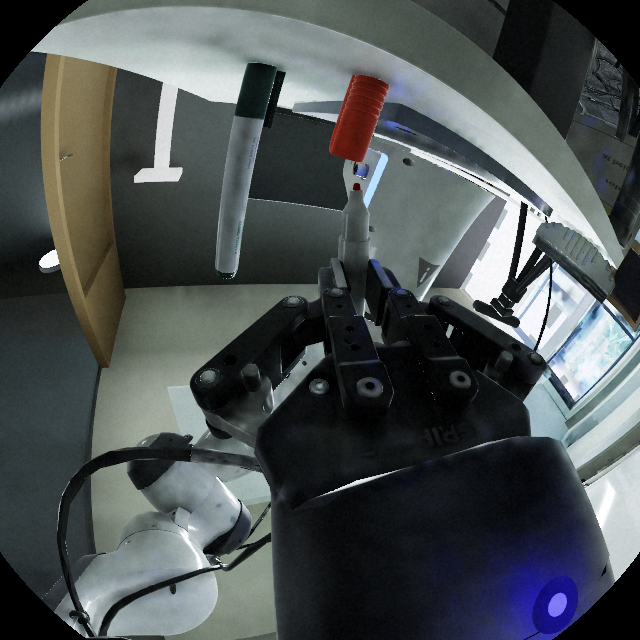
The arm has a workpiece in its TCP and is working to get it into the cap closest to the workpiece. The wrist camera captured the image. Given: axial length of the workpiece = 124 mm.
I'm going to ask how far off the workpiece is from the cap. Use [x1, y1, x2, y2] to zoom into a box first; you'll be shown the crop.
[300, 140, 400, 240]
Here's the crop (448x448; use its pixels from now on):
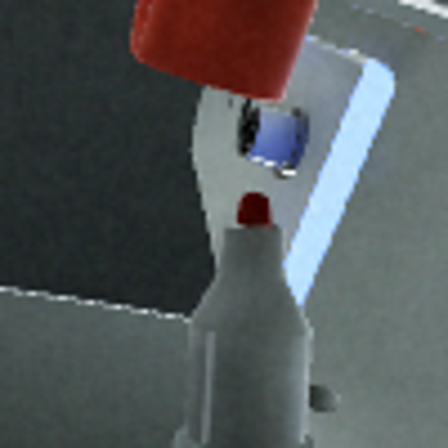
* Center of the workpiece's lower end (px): (255, 192)
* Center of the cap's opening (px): (208, 78)
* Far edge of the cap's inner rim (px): (211, 73)
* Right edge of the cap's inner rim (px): (273, 98)
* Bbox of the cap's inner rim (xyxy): [143, 59, 273, 98]
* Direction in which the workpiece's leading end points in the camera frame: [0.00, -0.84, -0.55]
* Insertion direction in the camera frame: [0.25, -0.73, -0.63]
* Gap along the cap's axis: 12 mm
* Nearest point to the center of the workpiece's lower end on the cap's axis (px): (178, 174)

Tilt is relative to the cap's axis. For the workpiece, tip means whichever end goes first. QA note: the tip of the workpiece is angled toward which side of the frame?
Left

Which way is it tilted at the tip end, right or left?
left

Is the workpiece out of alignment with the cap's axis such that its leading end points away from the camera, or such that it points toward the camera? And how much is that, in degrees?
6 degrees away

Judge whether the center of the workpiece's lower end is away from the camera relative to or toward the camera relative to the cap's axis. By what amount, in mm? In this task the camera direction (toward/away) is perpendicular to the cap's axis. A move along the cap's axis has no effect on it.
Unclear from this view: somewhere between 10 mm toward and 13 mm away. I'd look again from closer, or from another side.
